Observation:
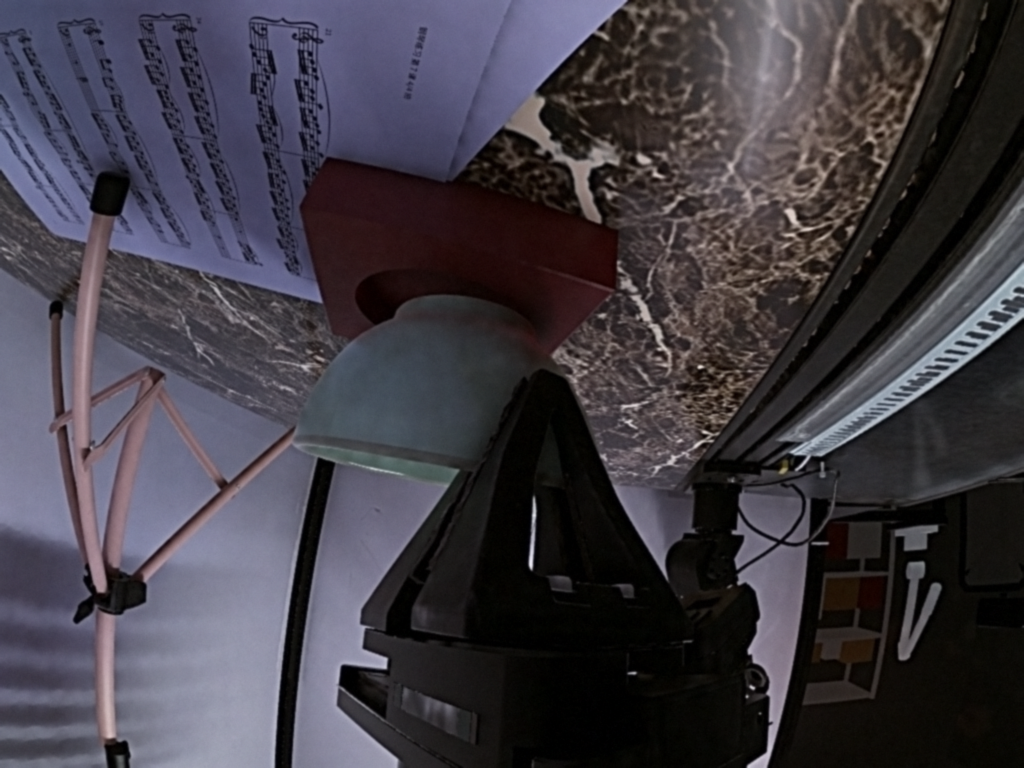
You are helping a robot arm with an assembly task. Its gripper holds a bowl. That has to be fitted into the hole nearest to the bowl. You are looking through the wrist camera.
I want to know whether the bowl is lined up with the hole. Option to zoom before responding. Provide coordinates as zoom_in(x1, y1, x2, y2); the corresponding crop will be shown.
zoom_in(310, 150, 720, 560)
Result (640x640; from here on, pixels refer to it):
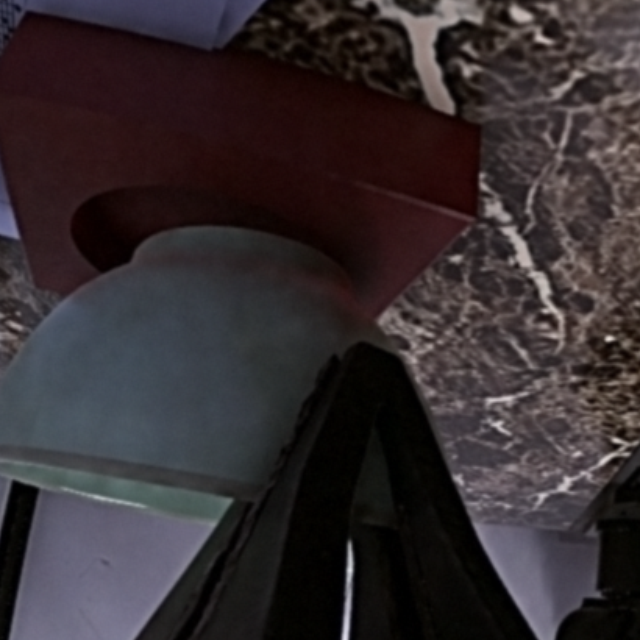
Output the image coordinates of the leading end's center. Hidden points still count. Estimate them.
(242, 275)
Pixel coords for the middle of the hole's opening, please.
(204, 263)
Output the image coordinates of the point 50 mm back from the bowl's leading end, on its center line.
(212, 464)
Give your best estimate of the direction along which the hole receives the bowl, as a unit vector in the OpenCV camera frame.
[0.16, -0.93, 0.33]
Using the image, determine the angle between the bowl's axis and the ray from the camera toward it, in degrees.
67°
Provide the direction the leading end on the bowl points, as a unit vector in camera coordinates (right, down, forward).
[0.12, -0.95, 0.28]
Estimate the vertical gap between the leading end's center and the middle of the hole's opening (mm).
3.2 mm
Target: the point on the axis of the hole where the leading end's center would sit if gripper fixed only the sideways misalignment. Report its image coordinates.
(201, 274)
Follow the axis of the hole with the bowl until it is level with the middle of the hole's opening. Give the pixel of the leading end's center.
(244, 264)
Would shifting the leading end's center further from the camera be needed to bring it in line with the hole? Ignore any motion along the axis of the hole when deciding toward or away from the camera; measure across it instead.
Yes
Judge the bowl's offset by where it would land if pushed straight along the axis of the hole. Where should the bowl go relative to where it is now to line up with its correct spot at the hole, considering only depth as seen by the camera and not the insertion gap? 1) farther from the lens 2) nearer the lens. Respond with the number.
1
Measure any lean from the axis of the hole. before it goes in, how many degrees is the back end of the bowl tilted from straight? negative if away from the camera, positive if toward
-3°
